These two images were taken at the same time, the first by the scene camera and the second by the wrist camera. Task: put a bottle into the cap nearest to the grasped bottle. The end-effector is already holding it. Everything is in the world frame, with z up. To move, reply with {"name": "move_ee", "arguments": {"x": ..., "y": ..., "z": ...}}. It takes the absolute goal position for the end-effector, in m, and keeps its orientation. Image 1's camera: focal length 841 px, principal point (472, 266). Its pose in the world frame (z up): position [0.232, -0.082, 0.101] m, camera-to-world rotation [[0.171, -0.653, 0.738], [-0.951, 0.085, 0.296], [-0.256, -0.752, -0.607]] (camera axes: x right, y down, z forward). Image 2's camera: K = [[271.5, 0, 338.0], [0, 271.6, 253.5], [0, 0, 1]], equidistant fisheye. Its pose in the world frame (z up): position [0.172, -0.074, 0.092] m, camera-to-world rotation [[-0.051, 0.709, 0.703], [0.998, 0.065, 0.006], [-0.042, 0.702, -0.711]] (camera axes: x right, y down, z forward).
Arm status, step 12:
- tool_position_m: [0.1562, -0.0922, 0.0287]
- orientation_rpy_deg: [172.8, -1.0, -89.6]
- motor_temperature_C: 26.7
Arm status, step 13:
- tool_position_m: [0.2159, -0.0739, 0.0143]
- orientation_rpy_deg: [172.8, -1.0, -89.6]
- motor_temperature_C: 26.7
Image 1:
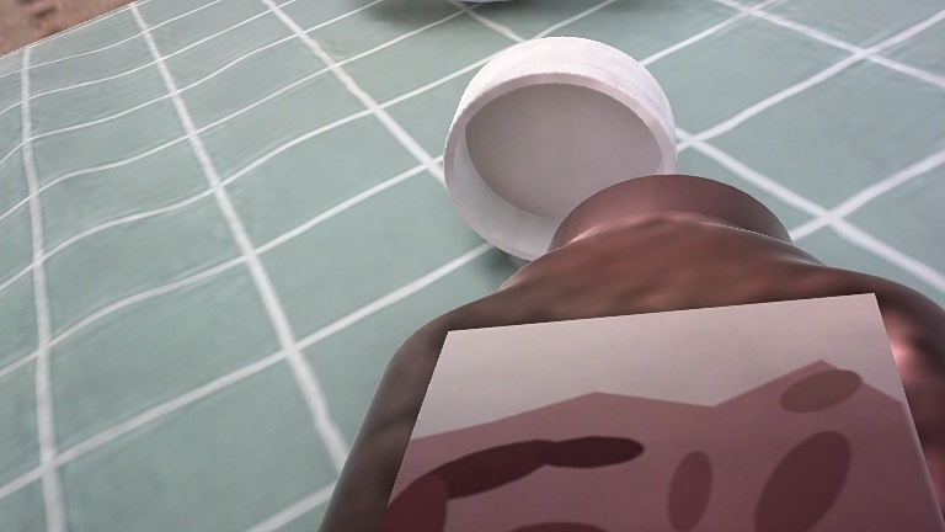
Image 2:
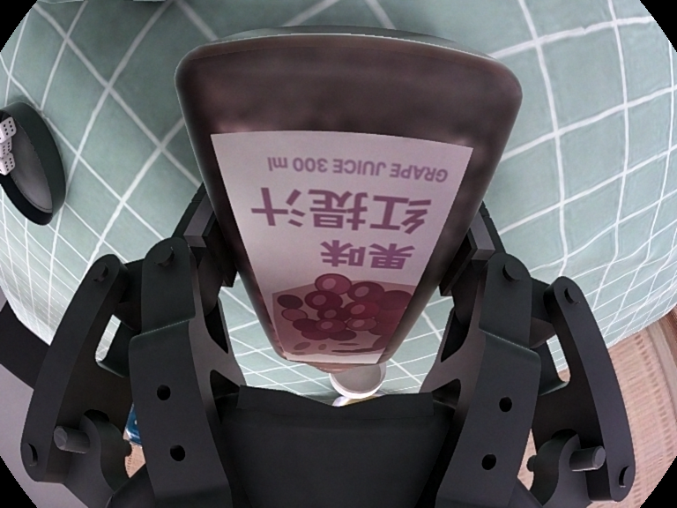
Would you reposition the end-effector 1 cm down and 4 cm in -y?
{"name": "move_ee", "arguments": {"x": 0.2159, "y": -0.1139, "z": 0.0043}}
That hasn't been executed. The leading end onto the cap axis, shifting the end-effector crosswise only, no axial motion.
{"name": "move_ee", "arguments": {"x": 0.2159, "y": -0.0554, "z": 0.0168}}
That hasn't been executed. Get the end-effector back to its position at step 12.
{"name": "move_ee", "arguments": {"x": 0.1562, "y": -0.0922, "z": 0.0287}}
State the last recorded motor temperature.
26.7 C
